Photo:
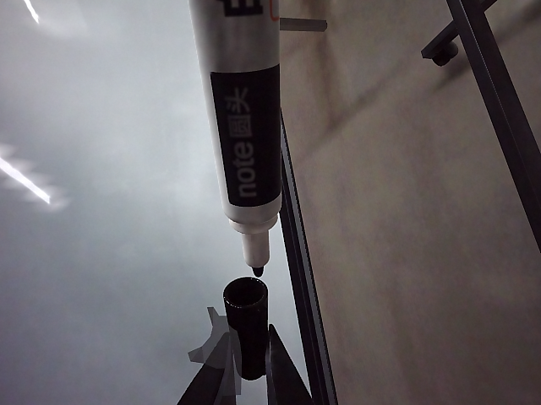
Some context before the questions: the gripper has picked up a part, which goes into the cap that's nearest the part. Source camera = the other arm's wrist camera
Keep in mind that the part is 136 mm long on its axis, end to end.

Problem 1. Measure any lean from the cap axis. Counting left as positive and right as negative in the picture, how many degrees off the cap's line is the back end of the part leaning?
2°

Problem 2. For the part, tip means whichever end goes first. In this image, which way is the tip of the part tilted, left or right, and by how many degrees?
Right, 2 degrees

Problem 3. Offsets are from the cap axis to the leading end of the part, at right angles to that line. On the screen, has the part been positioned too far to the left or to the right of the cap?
It has been positioned too far to the right.

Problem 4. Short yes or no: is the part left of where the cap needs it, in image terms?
No

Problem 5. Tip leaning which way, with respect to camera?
Away from the camera.

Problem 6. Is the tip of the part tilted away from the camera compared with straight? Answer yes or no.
yes

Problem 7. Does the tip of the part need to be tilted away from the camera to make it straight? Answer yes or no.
no

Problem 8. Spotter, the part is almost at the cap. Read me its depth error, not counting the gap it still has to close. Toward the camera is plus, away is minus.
+2 mm
